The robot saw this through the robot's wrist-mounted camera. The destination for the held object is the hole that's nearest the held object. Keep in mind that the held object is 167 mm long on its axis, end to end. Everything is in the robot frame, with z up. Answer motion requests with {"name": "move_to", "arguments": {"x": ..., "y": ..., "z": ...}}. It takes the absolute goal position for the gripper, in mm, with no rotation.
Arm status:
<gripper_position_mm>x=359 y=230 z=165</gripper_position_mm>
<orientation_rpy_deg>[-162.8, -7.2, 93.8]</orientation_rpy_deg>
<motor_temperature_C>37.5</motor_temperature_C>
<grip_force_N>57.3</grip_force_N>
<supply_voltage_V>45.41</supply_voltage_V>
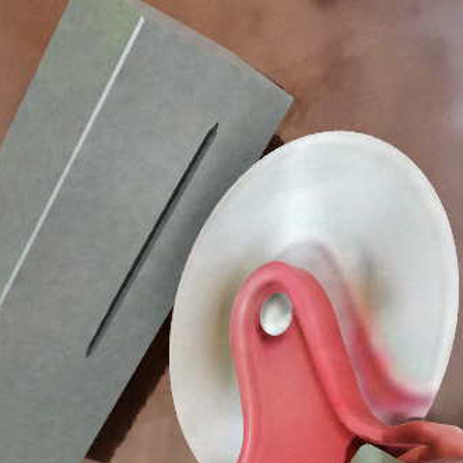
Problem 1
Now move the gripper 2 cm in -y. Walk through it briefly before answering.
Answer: Now at x=359 y=230 z=165
Move by x=0 y=-20 z=0
x: 359 + 0 = 359
y: 230 - 20 = 210
z: 165 + 0 = 165
Answer: {"name": "move_to", "arguments": {"x": 359, "y": 210, "z": 165}}
